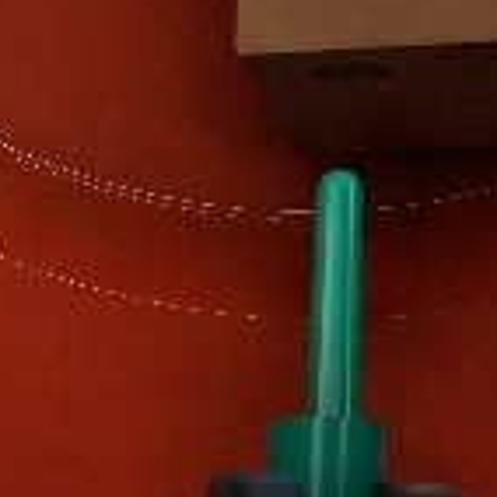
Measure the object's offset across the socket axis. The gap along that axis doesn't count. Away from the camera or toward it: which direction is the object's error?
Toward the camera.
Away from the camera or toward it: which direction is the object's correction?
Away from the camera.
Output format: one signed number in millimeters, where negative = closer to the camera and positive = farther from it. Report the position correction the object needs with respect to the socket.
2.3
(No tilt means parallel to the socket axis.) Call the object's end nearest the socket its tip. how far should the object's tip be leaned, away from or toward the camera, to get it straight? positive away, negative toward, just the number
-5.9°
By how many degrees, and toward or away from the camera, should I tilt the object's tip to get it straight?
5.9 degrees, toward the camera.
